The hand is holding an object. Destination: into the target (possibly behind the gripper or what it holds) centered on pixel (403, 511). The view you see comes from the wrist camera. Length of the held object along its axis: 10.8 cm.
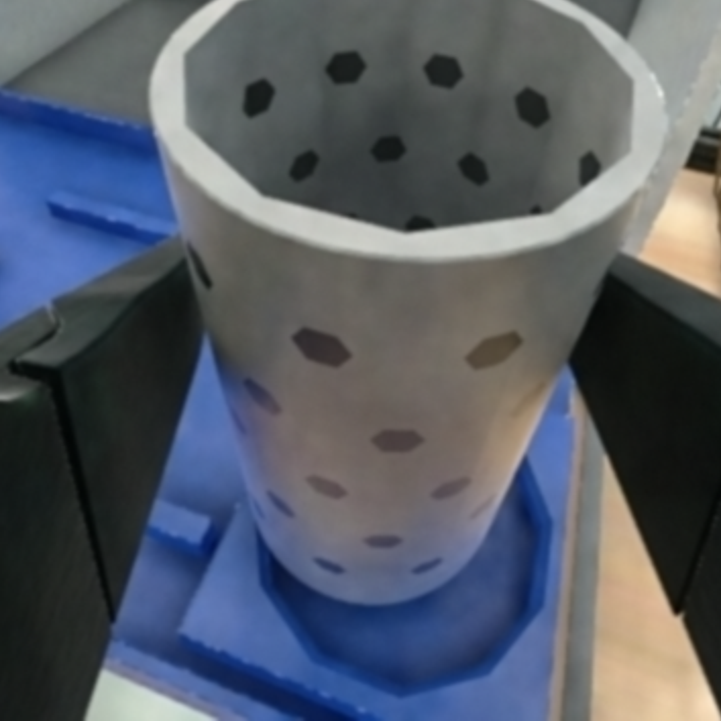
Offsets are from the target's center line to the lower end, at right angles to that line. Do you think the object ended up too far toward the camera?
No
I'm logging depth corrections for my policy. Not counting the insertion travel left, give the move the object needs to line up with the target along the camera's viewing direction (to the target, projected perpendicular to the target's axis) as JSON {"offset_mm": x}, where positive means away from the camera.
{"offset_mm": -8}
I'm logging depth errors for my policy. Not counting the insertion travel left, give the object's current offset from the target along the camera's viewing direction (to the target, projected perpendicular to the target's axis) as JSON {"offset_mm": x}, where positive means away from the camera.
{"offset_mm": 8}
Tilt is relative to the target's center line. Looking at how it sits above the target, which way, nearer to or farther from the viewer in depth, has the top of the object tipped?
Toward the viewer
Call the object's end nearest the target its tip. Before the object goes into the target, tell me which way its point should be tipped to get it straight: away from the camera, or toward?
Toward
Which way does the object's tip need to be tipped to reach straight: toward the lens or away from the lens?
Toward the lens, by 3°.
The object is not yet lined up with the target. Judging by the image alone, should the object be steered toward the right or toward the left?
Toward the right
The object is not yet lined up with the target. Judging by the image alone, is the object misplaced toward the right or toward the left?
Toward the left
